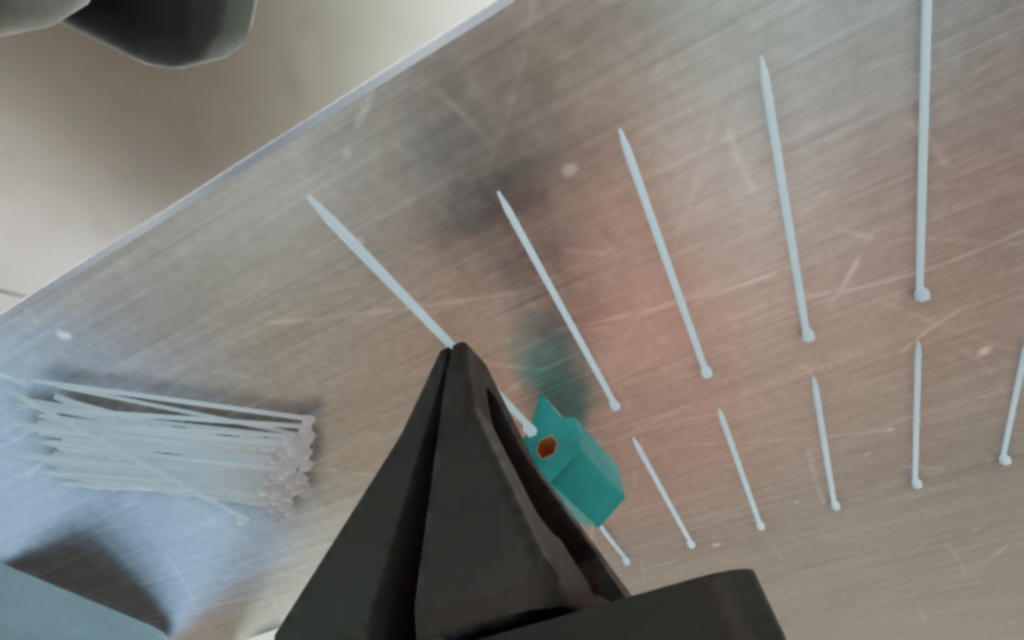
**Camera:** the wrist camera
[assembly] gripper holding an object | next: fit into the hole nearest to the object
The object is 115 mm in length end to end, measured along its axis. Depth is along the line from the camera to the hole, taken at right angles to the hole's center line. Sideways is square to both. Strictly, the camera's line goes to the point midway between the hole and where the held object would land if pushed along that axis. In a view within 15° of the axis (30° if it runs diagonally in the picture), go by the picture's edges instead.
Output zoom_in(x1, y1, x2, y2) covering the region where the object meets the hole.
zoom_in(490, 390, 590, 490)
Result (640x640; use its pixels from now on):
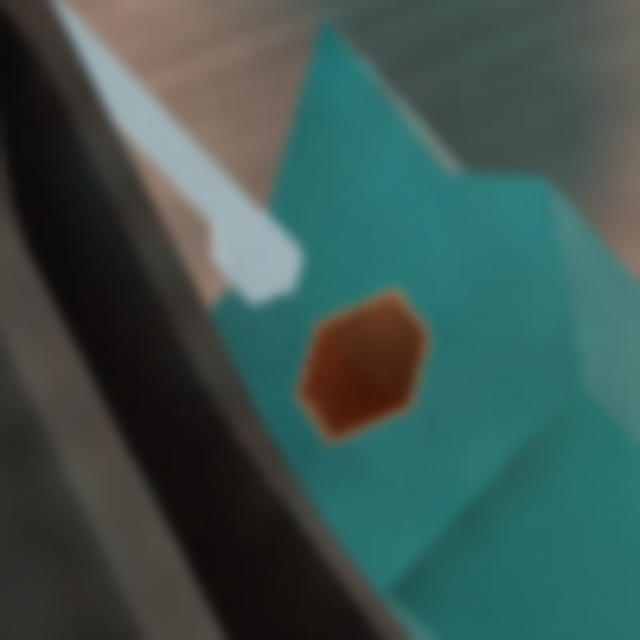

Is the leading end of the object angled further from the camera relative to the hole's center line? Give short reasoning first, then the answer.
If it were straight, the object would be seen about 48° from end-on
It's seen about 32° from end-on
Its back end leans 48 - 32 = 16° nearer to the camera, so its leading end points further from the camera
Answer: yes

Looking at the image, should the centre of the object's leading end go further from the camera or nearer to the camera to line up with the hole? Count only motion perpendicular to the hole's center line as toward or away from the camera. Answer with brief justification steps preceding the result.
Leading end at (275, 274), hole at (363, 365)
Gap along the axis ≈ 13.2 mm
Pushed straight in, it lands at (392, 391)
Its miss has a component of 39.8 px nearer to the camera
Scale that way ≈ 11.85 px/mm
Offset = 39.8 / 11.85 = 3.4 mm
Answer: further
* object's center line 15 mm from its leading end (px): (170, 167)
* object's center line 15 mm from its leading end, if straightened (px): (130, 130)
